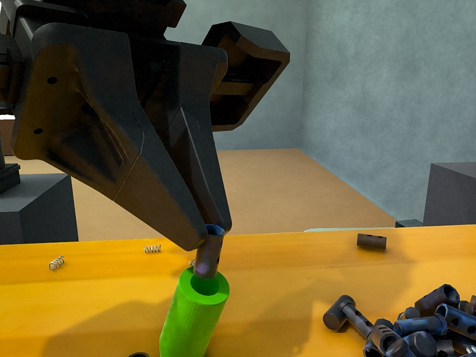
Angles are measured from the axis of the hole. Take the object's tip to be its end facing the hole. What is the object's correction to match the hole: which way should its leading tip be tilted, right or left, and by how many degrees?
Left, 8 degrees
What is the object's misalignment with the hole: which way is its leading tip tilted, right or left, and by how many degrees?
Right, 8 degrees
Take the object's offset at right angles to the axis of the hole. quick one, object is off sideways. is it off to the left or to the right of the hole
to the left
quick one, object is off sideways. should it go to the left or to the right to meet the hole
to the right
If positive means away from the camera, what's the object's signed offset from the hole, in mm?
+1.2 mm
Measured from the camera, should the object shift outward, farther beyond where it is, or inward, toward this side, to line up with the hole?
Inward
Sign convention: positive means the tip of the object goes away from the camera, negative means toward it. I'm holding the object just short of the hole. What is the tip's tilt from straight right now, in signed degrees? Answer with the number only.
-5
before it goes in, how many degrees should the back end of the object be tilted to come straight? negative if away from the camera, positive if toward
+5°
